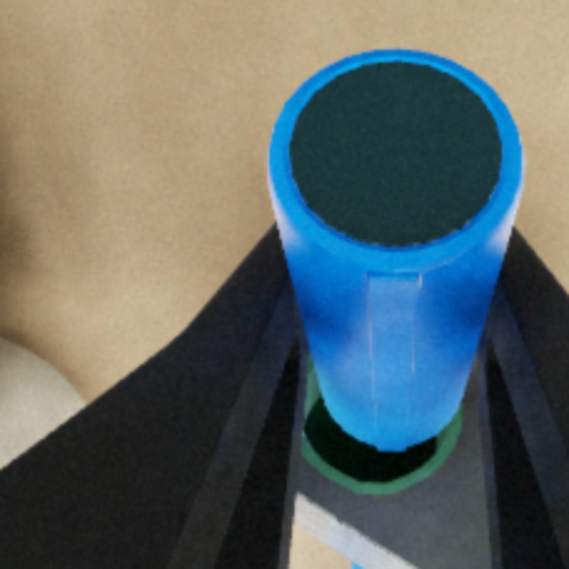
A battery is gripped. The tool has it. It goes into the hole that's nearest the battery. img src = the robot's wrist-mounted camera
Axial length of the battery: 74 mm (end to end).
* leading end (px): (392, 383)
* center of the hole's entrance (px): (375, 409)
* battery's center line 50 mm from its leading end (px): (394, 262)
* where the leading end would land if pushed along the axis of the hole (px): (391, 386)

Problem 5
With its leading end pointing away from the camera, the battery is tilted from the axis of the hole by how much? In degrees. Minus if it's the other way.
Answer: +2

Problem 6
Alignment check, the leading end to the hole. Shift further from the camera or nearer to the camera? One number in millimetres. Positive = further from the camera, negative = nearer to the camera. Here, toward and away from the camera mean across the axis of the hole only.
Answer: -4.4

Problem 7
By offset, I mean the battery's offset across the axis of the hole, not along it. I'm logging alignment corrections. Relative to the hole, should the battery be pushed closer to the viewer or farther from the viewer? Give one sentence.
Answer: It should be pushed closer to the viewer.

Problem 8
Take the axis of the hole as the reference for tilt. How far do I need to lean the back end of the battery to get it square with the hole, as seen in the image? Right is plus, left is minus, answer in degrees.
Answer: 3°
